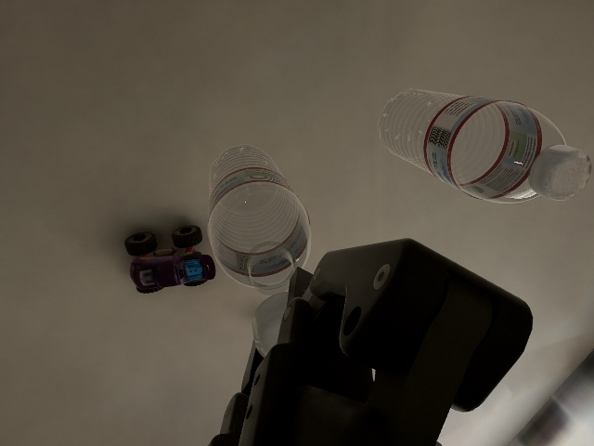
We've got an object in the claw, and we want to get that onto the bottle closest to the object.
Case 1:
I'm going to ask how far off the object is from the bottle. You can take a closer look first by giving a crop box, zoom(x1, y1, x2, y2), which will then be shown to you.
zoom(220, 250, 360, 390)
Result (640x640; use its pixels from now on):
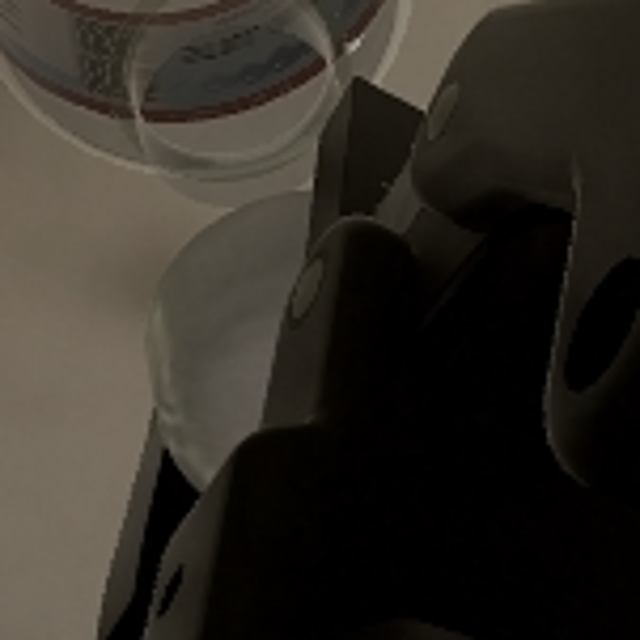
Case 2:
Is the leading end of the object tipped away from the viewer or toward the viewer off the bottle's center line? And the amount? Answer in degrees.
0°
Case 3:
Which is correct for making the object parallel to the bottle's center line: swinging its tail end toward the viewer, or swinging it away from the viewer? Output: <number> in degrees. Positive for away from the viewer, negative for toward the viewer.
0
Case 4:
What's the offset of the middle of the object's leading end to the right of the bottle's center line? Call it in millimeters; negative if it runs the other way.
0.6
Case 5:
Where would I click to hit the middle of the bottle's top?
[241, 118]
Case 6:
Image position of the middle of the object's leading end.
[302, 323]
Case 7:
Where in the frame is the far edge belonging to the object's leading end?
[334, 445]
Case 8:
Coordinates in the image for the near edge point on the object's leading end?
[268, 192]
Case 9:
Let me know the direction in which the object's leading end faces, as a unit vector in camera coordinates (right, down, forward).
[-0.17, -0.37, 0.91]
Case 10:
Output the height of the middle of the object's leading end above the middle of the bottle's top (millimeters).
38.5 mm
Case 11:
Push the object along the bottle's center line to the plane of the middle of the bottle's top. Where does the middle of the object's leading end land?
[247, 117]
